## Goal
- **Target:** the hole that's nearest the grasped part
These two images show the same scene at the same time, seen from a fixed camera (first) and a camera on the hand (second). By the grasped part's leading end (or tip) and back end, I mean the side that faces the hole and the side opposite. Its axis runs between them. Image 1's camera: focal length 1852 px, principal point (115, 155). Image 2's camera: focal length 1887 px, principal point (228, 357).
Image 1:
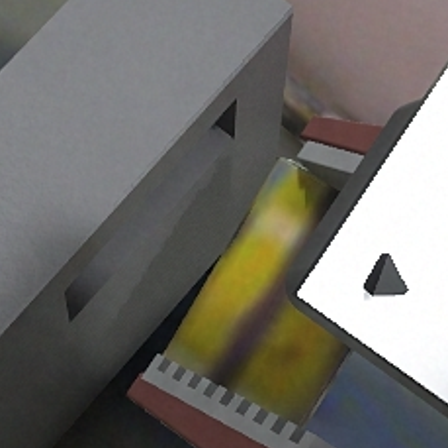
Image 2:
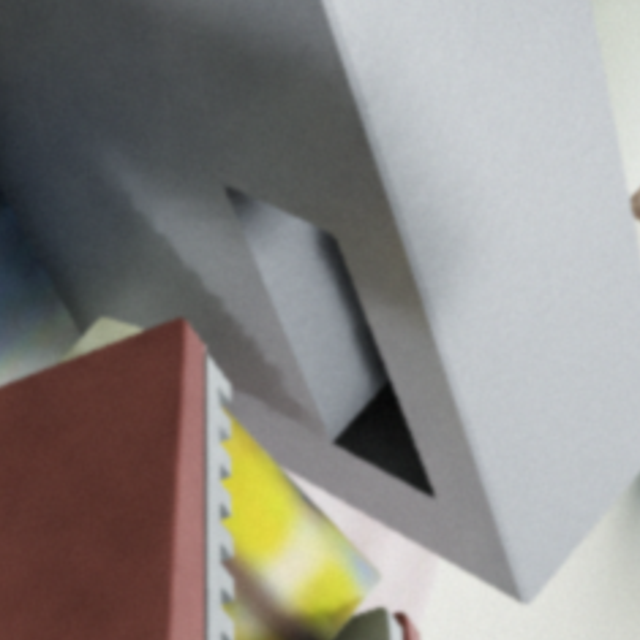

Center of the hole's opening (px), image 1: (153, 210)
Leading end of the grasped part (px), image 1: (223, 260)
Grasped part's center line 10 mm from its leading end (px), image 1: (282, 297)
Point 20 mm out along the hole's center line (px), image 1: (260, 293)
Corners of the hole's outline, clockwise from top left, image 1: (236, 97), (234, 138), (69, 323), (64, 289)
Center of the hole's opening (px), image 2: (335, 350)
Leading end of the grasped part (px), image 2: (248, 448)
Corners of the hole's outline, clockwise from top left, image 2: (222, 183), (340, 237), (436, 499), (331, 442)
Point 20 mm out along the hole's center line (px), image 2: (194, 501)
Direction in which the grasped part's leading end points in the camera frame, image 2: [0.64, -0.73, 0.22]
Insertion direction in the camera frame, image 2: [0.65, -0.68, 0.33]
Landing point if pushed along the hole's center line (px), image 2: (336, 353)
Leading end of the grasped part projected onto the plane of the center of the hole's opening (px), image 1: (154, 208)

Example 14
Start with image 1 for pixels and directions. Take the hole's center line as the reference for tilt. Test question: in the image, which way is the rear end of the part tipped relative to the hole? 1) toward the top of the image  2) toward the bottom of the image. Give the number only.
1

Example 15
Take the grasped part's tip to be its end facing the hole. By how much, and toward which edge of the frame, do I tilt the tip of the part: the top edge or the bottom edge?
6° toward the top edge

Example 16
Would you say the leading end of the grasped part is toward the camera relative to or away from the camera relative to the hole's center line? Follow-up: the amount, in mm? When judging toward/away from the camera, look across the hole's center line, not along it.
0.1 mm away

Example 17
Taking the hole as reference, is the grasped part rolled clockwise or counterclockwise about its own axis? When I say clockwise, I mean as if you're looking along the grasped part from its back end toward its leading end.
Counterclockwise

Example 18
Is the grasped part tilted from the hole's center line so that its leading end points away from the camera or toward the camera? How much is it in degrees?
4° toward

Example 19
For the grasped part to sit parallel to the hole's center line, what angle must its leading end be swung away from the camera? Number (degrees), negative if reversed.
4
